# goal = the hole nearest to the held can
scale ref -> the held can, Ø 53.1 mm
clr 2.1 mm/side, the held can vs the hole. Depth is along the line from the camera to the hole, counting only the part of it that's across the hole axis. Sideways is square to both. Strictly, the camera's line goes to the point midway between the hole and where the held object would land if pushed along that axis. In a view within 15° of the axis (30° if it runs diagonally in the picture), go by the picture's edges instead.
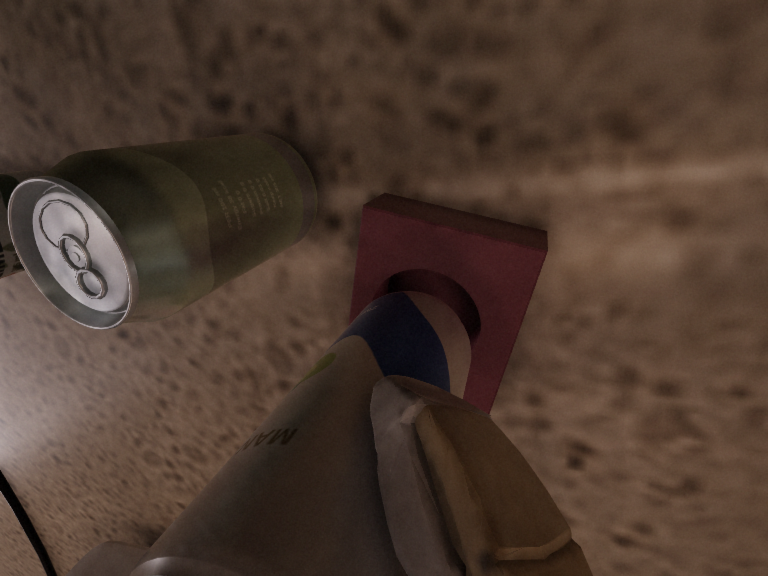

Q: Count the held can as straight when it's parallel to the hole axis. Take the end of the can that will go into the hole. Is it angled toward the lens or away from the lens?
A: Away from the lens
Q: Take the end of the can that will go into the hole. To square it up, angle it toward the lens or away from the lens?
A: Toward the lens
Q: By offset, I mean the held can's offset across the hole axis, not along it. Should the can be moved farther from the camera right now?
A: Yes
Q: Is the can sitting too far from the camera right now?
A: No
